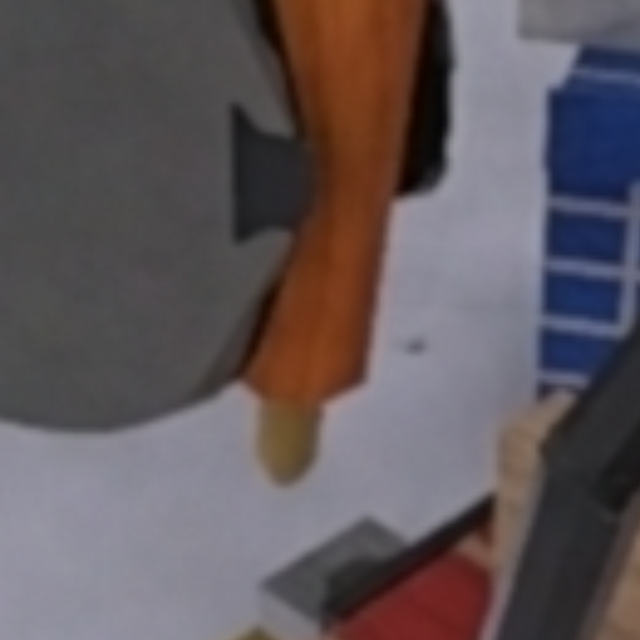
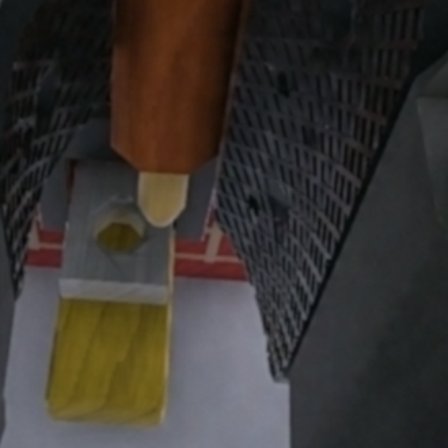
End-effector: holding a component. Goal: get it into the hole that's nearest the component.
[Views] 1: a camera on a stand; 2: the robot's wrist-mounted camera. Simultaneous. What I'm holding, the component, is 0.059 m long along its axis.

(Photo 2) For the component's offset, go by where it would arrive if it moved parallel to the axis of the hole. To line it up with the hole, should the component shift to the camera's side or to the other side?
the other side
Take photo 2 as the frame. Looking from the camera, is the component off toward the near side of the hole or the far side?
Near side
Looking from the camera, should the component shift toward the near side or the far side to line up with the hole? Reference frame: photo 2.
Far side
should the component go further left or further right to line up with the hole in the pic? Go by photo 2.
further left
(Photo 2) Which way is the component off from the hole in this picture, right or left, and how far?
Right, 6 mm
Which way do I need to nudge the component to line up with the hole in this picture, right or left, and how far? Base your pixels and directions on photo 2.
Left, 6 mm
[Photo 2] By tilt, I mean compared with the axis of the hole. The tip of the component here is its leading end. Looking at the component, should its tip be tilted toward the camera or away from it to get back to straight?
away
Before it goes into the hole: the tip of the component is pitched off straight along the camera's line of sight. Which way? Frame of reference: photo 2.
Toward the lens
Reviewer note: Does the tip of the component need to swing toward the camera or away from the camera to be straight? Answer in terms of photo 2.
The tip needs to swing 11° away from the camera.
